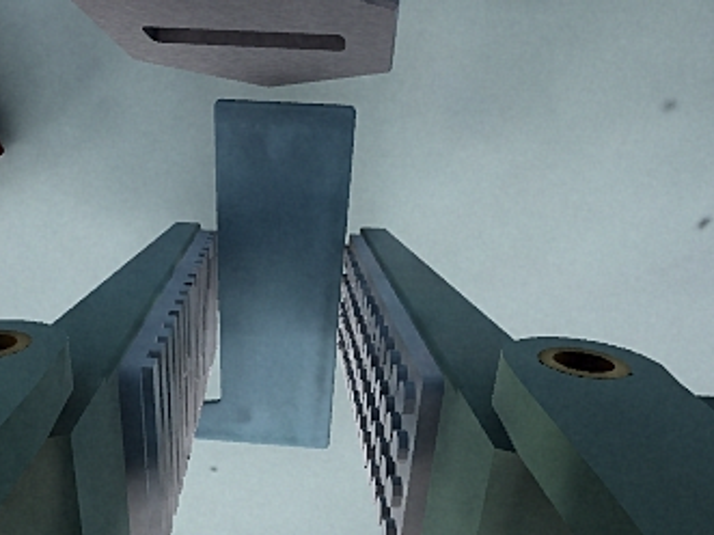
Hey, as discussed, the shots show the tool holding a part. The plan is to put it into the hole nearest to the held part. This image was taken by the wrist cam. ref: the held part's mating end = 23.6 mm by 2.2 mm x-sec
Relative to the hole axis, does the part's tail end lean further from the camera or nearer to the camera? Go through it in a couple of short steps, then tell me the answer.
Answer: If it were straight, the part would be seen about 77° from end-on
It's seen about 94° from end-on
Its tail end leans 94 - 77 = 17° further from the camera, so its leading end points nearer to the camera
=> Further
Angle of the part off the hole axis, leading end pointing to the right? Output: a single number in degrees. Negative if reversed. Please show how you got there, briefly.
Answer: Leading end at (285, 100)
50 mm back along its center line: (265, 379)
If it were straight, that would be at (257, 405)
The difference has a component of 8.8 px to the right
At about 5.34 px/mm, that's 8.8 / 5.34 = 1.6 mm
Its tail end leans asin(1.6 / 50) = 2° that way, so its leading end points to the left
=> -2
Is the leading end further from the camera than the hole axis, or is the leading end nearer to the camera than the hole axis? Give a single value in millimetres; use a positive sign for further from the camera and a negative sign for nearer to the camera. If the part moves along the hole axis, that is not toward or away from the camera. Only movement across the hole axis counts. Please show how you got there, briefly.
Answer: Leading end at (285, 100), hole at (244, 38)
Gap along the axis ≈ 3.6 mm
Pushed straight in, it lands at (287, 75)
Its miss has a component of 32.0 px further from the camera
Scale that way ≈ 2.16 px/mm
Offset = 32.0 / 2.16 = 14.8 mm
=> +14.8
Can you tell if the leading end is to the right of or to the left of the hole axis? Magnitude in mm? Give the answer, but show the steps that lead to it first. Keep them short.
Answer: Leading end at (285, 100), hole at (244, 38)
Gap along the axis ≈ 3.6 mm
Pushed straight in, it lands at (287, 75)
Its miss has a component of 46.4 px to the right
Scale that way ≈ 6.79 px/mm
Offset = 46.4 / 6.79 = 6.8 mm
=> Right, 6.8 mm
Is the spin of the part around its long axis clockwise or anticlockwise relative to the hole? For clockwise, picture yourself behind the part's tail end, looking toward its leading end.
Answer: Clockwise
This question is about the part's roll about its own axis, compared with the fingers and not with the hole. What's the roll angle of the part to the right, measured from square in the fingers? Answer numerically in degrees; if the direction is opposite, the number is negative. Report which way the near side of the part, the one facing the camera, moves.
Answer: -3
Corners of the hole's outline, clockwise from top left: (138, 26), (344, 35), (346, 51), (153, 42)
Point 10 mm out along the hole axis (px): (237, 117)
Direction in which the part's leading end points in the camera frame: [0.06, -0.86, -0.50]
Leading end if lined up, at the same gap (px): (241, 67)
